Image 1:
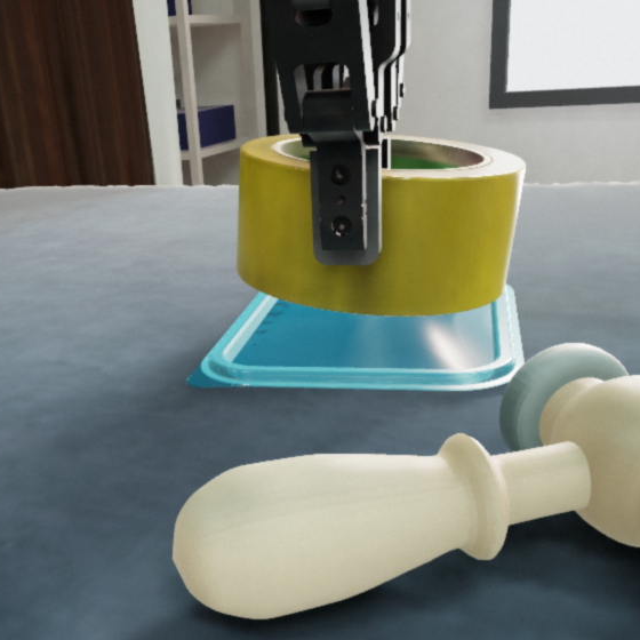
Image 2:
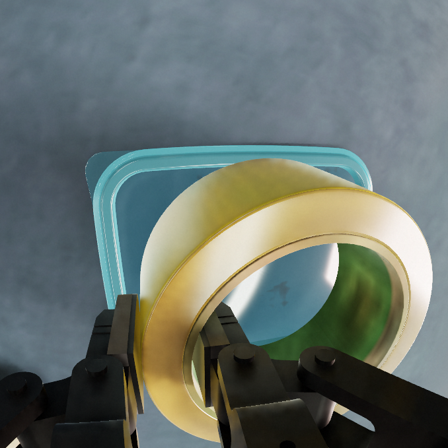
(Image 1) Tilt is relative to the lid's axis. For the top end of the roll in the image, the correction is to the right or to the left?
left
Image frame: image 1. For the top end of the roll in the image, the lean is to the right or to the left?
right
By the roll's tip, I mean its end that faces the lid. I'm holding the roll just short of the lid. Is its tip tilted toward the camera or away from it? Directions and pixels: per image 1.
Away from the camera.
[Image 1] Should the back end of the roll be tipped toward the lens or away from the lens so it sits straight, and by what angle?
Away from the lens, 2°
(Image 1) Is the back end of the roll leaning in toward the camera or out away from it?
toward
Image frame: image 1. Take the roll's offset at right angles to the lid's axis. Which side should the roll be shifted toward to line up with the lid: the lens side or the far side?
the far side
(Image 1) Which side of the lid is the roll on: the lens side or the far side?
the lens side
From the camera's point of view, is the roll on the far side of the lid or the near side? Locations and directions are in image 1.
The near side
